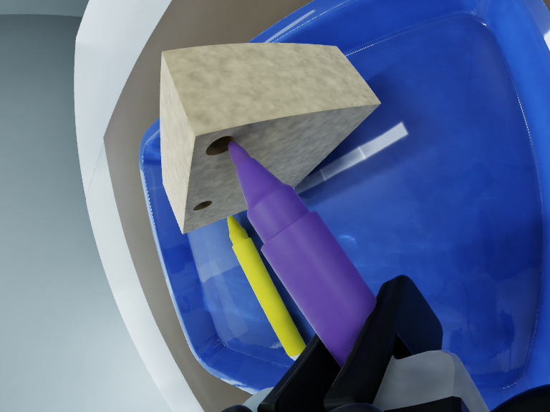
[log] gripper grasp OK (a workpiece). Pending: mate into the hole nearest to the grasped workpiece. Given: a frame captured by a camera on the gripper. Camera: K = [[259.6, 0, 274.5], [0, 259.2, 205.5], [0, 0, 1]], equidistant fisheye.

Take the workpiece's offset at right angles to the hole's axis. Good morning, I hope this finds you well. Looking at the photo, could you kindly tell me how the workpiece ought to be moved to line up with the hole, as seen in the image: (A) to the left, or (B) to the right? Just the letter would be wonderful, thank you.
A
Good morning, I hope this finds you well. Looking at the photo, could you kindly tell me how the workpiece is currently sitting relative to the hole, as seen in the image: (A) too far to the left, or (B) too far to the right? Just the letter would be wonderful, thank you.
B
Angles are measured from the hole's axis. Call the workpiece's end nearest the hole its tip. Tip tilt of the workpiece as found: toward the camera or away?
As found, the tip is tilted 5° away from the camera.
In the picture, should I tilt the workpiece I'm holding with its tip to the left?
No
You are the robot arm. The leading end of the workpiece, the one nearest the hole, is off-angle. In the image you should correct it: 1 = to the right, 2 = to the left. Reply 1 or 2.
1
